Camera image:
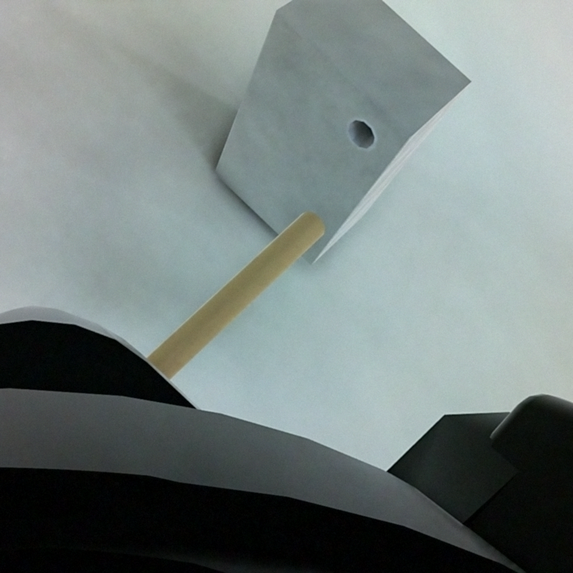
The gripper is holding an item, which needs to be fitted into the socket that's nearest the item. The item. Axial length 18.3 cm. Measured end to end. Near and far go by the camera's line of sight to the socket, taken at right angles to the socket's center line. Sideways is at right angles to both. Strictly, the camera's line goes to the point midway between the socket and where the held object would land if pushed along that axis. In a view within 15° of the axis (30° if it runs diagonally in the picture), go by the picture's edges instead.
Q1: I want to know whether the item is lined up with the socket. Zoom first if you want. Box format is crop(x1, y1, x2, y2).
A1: crop(180, 80, 490, 390)
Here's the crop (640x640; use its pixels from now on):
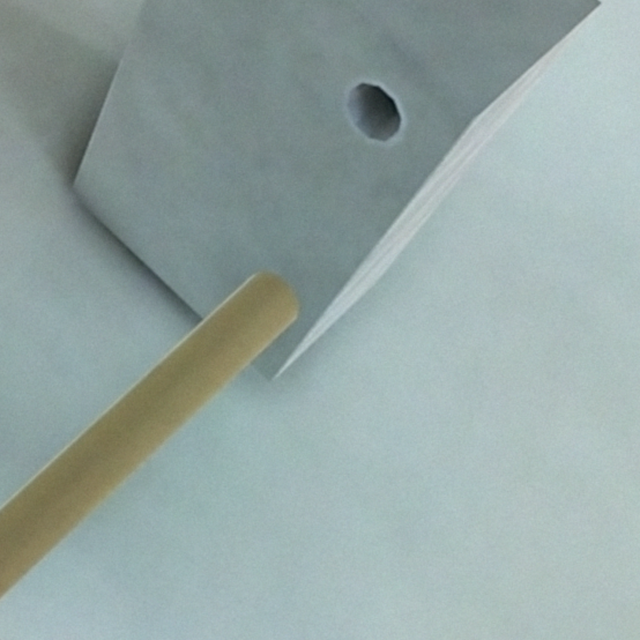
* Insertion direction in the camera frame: [0.63, -0.60, 0.50]

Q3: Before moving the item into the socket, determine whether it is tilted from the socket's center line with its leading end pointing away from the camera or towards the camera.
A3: Away
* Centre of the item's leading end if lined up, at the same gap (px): (224, 239)
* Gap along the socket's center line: 29 mm
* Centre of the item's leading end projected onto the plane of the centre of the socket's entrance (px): (418, 165)
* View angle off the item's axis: 51°
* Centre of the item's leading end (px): (273, 297)
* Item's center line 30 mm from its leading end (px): (97, 461)
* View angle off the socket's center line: 47°
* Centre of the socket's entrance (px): (374, 112)
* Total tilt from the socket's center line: 3°
